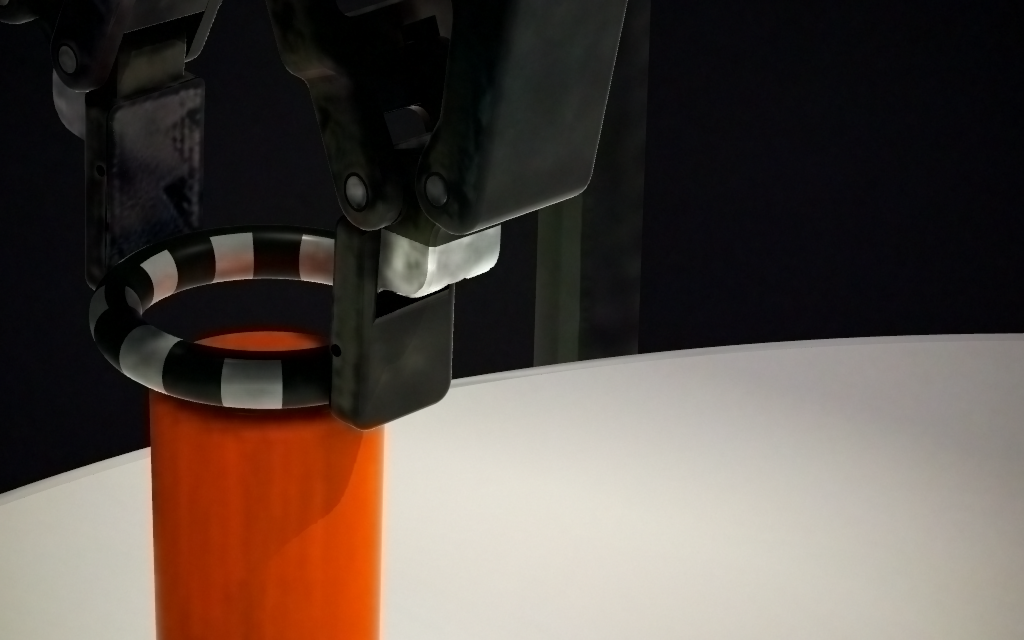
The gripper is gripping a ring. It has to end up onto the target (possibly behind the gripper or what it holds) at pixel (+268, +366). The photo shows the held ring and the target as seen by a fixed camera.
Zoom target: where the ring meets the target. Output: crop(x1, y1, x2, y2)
crop(30, 90, 570, 630)
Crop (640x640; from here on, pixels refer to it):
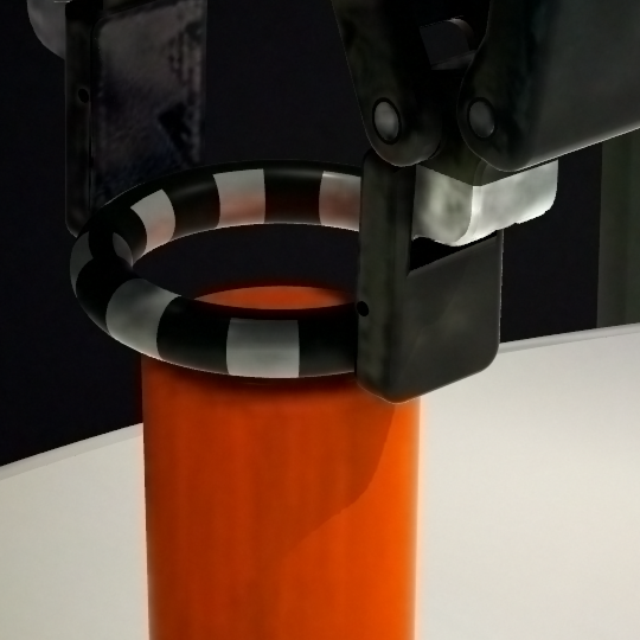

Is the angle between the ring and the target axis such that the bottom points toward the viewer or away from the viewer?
away

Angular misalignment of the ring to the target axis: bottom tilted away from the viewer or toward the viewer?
away

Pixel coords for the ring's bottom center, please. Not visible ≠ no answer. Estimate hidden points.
[280, 295]

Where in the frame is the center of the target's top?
[282, 327]

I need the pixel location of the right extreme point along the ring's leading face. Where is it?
[481, 295]

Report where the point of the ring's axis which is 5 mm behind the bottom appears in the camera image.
[280, 263]

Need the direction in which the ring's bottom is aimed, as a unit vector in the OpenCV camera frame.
[-0.03, 0.91, 0.42]

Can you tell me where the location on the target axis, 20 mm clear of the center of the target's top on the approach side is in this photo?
[281, 197]

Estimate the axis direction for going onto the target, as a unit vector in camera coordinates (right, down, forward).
[-0.02, 0.93, 0.36]

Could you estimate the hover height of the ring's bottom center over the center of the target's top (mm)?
5.2

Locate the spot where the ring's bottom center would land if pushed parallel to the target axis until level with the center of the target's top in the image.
[280, 329]

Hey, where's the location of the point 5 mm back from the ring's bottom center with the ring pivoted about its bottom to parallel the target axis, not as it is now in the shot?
[280, 262]

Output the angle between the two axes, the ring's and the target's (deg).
4
